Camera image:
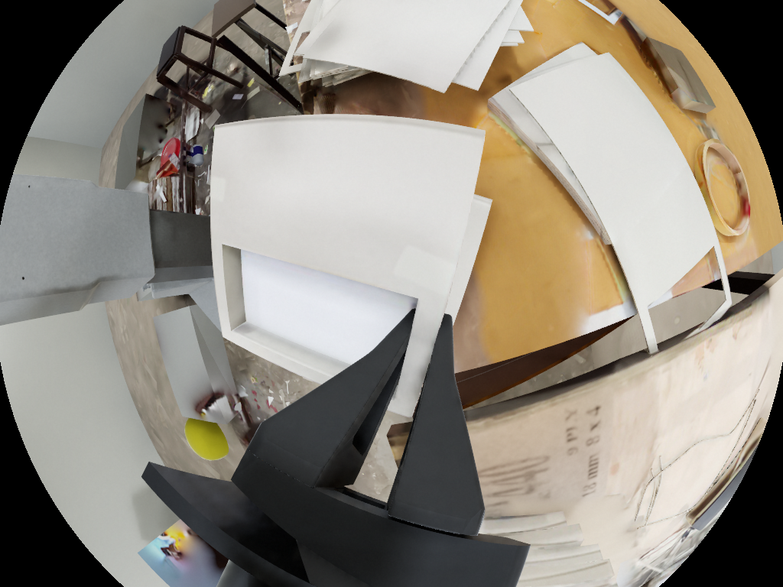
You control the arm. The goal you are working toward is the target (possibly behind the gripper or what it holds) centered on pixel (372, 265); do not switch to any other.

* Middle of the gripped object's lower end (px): (322, 254)
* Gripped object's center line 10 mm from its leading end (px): (310, 260)
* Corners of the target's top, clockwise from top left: (320, 160), (493, 199), (431, 383), (279, 321)
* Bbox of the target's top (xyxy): [279, 160, 493, 383]
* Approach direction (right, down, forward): [0.24, -0.10, 0.96]
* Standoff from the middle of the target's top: 52 mm
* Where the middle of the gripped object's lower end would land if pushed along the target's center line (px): (361, 257)
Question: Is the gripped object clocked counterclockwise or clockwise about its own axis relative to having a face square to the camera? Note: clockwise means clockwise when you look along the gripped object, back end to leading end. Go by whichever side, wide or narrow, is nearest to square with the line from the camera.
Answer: Clockwise
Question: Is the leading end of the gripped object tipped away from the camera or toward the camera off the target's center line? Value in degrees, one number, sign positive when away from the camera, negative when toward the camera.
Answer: -4
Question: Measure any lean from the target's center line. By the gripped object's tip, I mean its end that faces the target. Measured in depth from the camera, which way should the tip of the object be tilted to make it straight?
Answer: Away from the camera
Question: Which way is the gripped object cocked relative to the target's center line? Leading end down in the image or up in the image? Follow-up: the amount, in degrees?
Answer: Up, 15°
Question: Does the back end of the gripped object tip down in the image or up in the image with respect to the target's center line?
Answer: Down
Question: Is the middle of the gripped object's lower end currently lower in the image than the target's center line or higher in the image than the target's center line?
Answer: Higher
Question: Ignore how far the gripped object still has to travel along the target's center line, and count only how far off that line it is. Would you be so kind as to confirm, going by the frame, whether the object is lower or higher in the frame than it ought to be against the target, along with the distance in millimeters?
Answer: Higher, 5 mm
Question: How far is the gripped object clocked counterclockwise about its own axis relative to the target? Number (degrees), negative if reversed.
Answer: +3
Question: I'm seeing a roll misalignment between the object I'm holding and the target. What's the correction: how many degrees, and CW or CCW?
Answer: 3° CW
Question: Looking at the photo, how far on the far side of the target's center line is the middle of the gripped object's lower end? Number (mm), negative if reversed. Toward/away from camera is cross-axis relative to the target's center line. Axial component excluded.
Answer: +8
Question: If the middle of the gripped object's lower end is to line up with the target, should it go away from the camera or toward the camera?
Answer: Toward
